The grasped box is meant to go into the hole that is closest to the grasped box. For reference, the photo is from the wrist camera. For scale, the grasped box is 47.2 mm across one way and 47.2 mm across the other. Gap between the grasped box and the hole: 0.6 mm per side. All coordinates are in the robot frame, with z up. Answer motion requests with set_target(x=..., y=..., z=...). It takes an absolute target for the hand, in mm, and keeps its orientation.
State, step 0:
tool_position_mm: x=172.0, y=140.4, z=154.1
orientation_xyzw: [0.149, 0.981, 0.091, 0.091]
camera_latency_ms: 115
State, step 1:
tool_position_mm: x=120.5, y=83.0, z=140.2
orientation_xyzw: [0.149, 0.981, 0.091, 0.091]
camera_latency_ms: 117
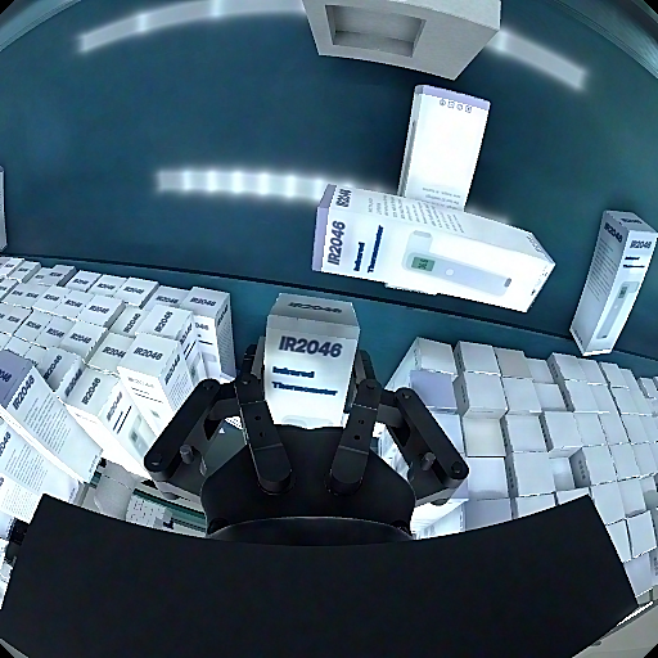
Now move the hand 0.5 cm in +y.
set_target(x=120.5, y=88.0, z=140.2)
